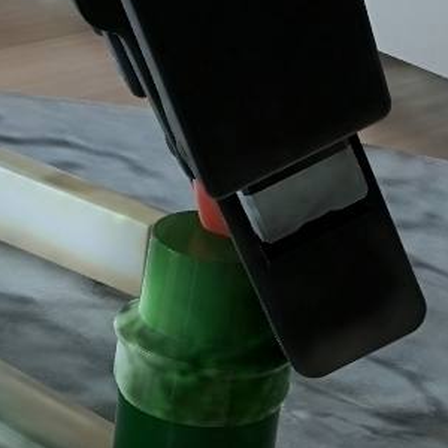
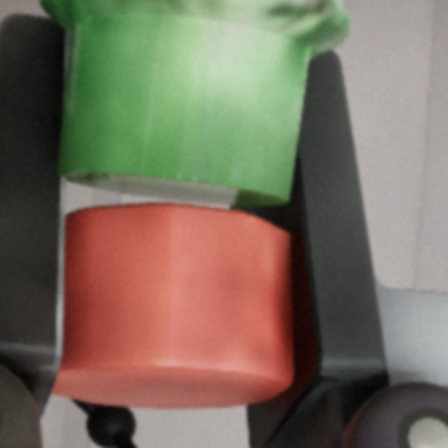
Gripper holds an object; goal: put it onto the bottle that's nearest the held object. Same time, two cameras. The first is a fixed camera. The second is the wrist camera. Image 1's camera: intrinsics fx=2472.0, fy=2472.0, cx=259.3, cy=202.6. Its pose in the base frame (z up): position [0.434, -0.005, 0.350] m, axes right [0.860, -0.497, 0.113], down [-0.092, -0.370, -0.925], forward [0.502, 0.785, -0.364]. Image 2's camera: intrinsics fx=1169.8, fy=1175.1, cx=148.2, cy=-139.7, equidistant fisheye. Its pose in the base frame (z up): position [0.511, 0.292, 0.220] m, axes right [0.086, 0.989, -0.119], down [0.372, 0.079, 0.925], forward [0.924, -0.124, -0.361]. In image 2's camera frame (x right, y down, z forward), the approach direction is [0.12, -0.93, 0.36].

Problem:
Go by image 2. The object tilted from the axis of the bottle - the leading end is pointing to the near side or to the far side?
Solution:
Far side
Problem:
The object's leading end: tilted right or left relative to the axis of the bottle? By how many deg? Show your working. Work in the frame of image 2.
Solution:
Leading end at (164, 240)
10 mm back along its center line: (161, 344)
If it were straight, that would be at (152, 345)
The difference has a component of 9.3 px right
At about 10.95 px/mm, that's 9.3 / 10.95 = 0.8 mm
Its back end leans asin(0.8 / 10) = 5° that way, so its leading end points left
=> 5 deg left
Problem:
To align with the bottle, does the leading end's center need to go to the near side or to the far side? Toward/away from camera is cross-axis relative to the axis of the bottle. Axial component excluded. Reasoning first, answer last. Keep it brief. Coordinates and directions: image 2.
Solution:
Image 2: leading end at (164, 240), bottle at (172, 191)
Image 1: leading end at (276, 207), bottle at (220, 235)
Let g be the gap along the axis, d the offset away from image 2's camera, and s the offset to the right in image 2
s ≈ -0.2 mm
In image 2 it looks 4.7 mm out along the axis: 1.0 g + 0.09 d = 4.7
In image 1 it looks 7.9 mm across the axis (right is positive): 0.89 d - 0.46 s = 7.9
Solving: g = 3.9 mm, d = 8.8 mm
=> Near side
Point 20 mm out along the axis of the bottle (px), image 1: (234, 109)
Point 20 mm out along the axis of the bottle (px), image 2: (145, 419)
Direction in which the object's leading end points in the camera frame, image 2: [0.03, -0.82, 0.58]
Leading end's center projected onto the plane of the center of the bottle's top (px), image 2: (169, 199)
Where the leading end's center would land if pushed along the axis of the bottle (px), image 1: (273, 231)
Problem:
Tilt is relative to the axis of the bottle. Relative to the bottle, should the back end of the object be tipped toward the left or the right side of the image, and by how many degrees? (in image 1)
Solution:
Toward the right side, 15 degrees
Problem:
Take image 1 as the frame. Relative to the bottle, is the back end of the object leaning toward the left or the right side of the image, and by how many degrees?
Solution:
Toward the left side, 15 degrees
